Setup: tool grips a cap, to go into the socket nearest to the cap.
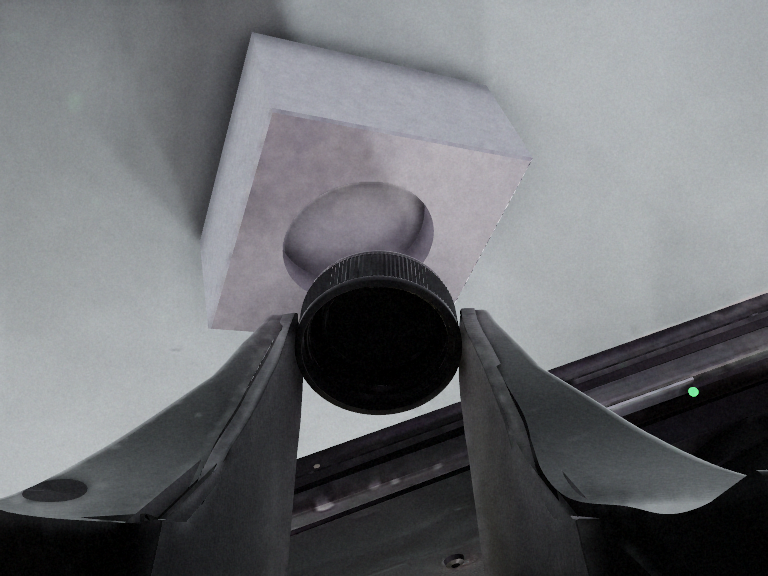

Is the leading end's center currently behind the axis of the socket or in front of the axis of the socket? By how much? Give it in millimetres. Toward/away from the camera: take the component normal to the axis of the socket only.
Behind, 1.5 mm

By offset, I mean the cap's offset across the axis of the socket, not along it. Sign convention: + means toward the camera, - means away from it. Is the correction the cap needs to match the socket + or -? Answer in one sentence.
The correction is +.

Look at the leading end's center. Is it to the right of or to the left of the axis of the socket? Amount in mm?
Left, 0.5 mm

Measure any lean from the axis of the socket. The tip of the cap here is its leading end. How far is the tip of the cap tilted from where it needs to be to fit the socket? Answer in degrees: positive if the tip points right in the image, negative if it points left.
+10°

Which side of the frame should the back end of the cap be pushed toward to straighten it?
Right

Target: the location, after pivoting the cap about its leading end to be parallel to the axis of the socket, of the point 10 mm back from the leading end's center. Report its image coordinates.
[390, 351]

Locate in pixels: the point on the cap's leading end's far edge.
[393, 371]

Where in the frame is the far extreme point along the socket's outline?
[375, 296]

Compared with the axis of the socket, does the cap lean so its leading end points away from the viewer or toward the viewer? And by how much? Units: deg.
Away, 15°

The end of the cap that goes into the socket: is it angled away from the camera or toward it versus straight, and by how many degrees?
Away from the camera, 15°

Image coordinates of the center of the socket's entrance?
[359, 245]

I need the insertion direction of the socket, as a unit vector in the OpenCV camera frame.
[-0.23, -0.68, 0.70]

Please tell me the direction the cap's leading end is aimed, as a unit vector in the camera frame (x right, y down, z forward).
[-0.01, -0.52, 0.85]

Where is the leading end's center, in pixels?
[378, 313]

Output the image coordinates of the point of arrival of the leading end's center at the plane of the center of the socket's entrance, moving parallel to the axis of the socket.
[358, 251]

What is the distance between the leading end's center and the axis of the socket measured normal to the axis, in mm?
1.6 mm
